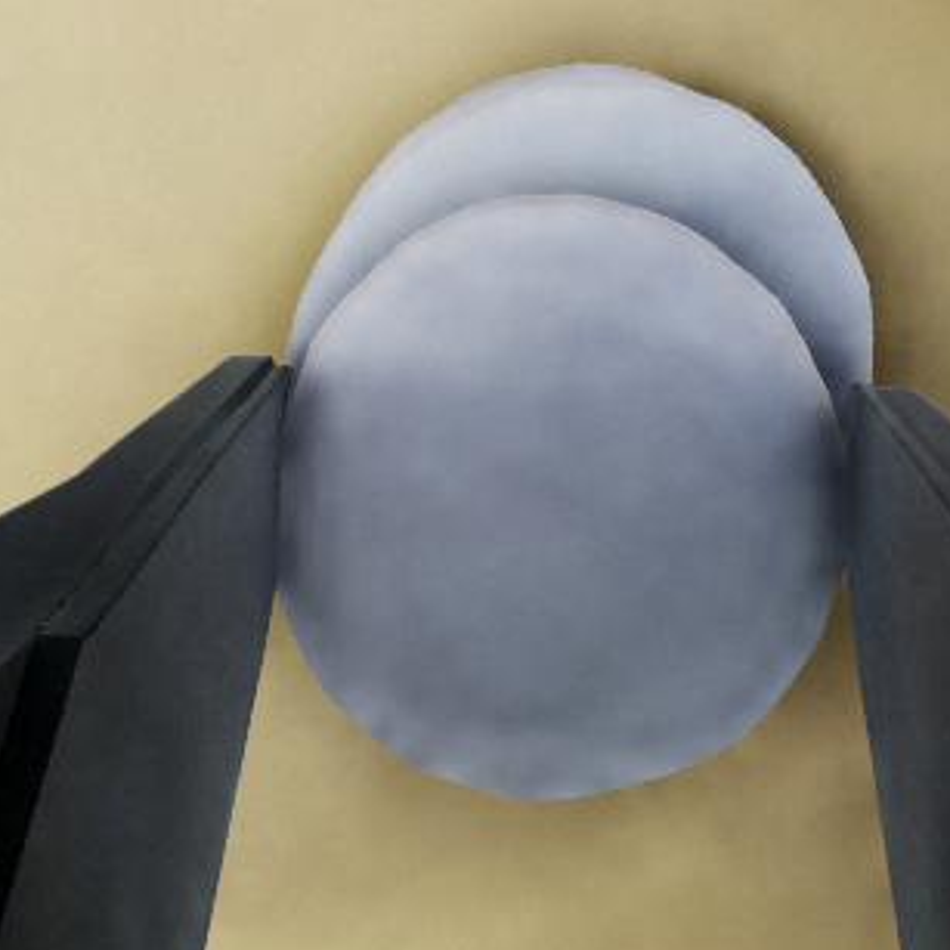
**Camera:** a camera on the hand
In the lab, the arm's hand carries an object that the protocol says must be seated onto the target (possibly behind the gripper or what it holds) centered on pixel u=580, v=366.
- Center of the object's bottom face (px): (555, 487)
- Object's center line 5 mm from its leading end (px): (557, 500)
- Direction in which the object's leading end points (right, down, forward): [-0.01, -0.03, 1.00]
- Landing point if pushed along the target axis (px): (555, 483)
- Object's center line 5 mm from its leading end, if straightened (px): (556, 501)
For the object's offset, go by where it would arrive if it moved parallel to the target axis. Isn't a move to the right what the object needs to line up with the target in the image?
Yes
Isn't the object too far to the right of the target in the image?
No
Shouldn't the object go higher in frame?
Yes
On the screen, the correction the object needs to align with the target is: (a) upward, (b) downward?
(a) upward
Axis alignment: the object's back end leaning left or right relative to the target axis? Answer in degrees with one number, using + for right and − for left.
2
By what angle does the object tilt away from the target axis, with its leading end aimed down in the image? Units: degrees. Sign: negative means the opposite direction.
1
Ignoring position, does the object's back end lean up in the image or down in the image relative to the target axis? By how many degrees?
Up, 1°
